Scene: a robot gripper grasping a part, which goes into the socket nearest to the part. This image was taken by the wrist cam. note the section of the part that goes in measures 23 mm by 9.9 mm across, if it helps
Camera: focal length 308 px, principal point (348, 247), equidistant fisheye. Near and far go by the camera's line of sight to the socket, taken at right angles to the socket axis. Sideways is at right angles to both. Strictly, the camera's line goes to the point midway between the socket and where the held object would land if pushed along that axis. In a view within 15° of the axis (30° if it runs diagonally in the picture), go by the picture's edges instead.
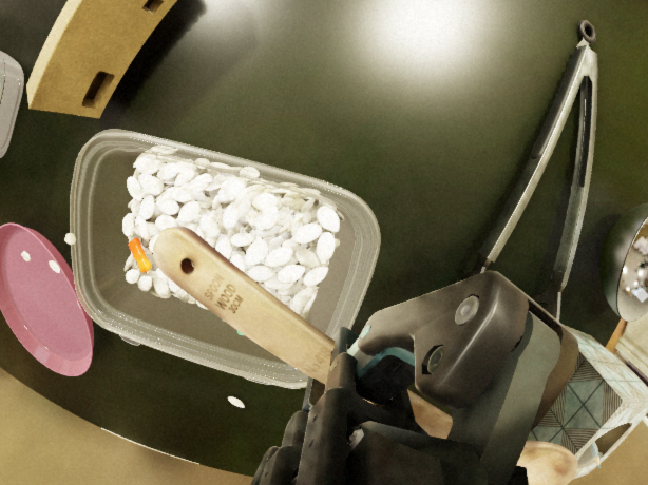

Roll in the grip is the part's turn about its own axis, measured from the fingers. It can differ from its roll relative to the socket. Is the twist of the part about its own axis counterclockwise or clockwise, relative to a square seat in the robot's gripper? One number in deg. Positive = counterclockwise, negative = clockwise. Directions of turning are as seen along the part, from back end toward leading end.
2

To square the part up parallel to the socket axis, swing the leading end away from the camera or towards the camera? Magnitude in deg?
0 deg

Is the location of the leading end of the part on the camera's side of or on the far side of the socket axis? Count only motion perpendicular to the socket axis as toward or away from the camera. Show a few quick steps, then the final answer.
Leading end at (160, 237), socket at (97, 90)
Gap along the axis ≈ 125.3 mm
Pushed straight in, it lands at (88, 93)
Its miss has a component of 2.1 px towards the camera
Scale that way ≈ 1.14 px/mm
Offset = 2.1 / 1.14 = 1.8 mm
Final answer: Camera's side

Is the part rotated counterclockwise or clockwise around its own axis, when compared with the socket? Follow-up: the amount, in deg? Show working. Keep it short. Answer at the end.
Across its leading end, its midline runs from (155, 248) to (166, 226)
Matched to the socket, that would run from (156, 247) to (164, 226)
So it's rolled about 9° clockwise
Final answer: 9 deg clockwise

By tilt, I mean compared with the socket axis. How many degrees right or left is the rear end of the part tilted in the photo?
15° right.

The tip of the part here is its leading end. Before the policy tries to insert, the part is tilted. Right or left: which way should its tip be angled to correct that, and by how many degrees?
Right, 15 degrees

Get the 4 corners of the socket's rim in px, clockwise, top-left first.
(98, 70), (115, 75), (97, 109), (80, 106)

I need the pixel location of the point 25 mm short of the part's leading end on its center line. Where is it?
(199, 270)

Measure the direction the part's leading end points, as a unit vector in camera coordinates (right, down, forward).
[-0.81, -0.58, -0.06]

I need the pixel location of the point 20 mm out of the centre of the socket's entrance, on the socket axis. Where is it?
(104, 105)

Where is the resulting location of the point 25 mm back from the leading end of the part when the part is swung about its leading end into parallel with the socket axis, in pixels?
(189, 280)

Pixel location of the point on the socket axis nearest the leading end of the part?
(172, 231)
